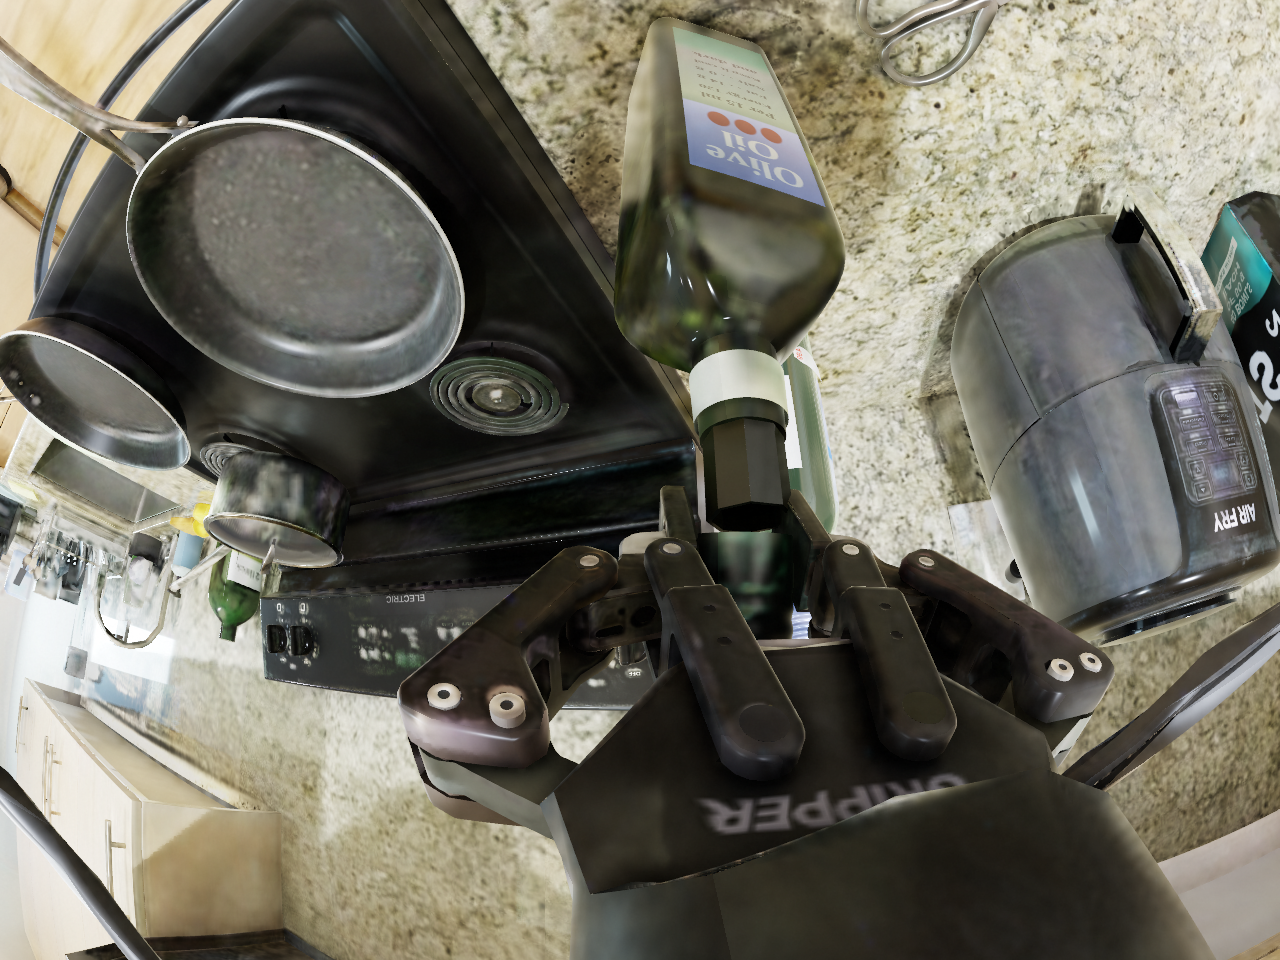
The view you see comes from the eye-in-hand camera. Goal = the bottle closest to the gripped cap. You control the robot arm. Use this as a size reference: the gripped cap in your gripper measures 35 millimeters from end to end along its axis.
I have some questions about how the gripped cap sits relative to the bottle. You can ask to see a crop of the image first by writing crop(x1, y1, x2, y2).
crop(650, 470, 850, 670)
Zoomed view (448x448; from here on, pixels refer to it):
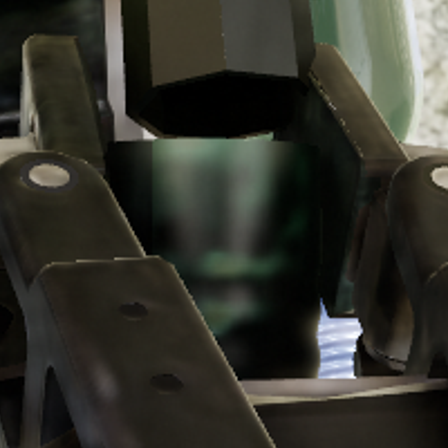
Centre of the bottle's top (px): (223, 109)
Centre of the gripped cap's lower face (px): (198, 150)
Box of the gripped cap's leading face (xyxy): [76, 137, 320, 161]
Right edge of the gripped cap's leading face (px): (321, 149)
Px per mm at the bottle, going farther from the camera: 2.8
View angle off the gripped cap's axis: 84 degrees
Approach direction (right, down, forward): [0.01, -0.90, 0.44]
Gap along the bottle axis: 6.8 mm
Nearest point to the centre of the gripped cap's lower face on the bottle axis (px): (226, 158)
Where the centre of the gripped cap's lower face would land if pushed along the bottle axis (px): (195, 100)
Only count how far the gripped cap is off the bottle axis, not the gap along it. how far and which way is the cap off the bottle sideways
3.5 mm left
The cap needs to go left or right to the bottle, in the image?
Right
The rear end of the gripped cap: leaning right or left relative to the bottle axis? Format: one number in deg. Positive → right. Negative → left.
-4
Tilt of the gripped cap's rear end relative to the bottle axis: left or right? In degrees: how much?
4 degrees left
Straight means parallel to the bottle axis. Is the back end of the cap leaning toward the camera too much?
No
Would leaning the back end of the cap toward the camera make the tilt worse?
No
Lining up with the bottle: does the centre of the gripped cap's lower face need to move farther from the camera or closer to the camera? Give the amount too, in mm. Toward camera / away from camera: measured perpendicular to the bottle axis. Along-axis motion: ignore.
3.8 mm farther
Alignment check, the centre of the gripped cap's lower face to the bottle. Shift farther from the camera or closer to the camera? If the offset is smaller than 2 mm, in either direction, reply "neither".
Farther
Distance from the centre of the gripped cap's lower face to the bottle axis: 5.1 mm
